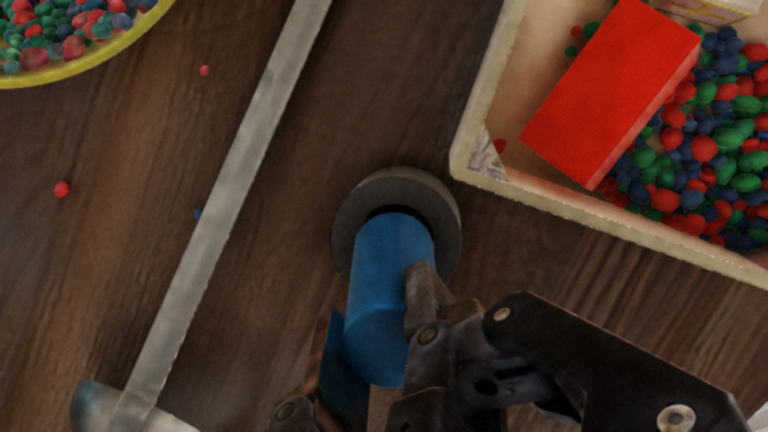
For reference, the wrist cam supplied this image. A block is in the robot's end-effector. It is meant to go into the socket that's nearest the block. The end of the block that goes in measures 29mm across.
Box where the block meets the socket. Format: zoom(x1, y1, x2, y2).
zoom(240, 150, 510, 420)
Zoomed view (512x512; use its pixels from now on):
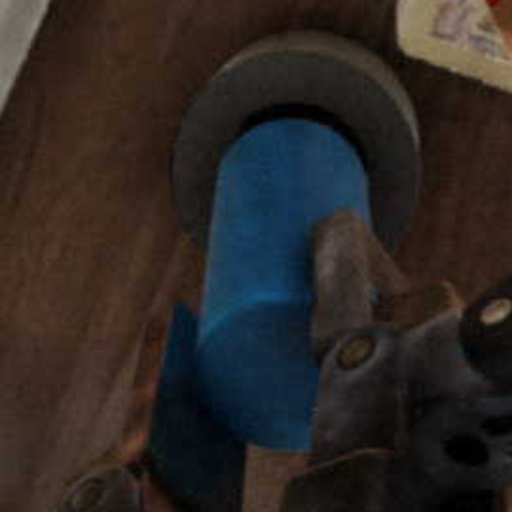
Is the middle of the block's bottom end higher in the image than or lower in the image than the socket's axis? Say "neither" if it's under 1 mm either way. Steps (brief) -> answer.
Leading end at (291,183), socket at (293,176)
Gap along the axis ≈ 4.7 mm
Pushed straight in, it lands at (293,177)
Its miss has a component of 1.4 px down in the image
Scale that way ≈ 4.88 px/mm
Offset = 1.4 / 4.88 = 0.3 mm
So: neither
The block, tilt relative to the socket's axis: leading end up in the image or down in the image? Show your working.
Leading end at (291,183)
50 mm back along its center line: (290,339)
If it were straight, that would be at (262,264)
The difference has a component of 78.7 px down in the image
At about 6.1 px/mm, that's 78.7 / 6.1 = 12.9 mm
Its rear end leans asin(12.9 / 50) = 15° that way, so its leading end points up in the image
So: up
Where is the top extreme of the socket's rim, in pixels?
(294,102)
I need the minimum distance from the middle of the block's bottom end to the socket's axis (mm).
0.3 mm
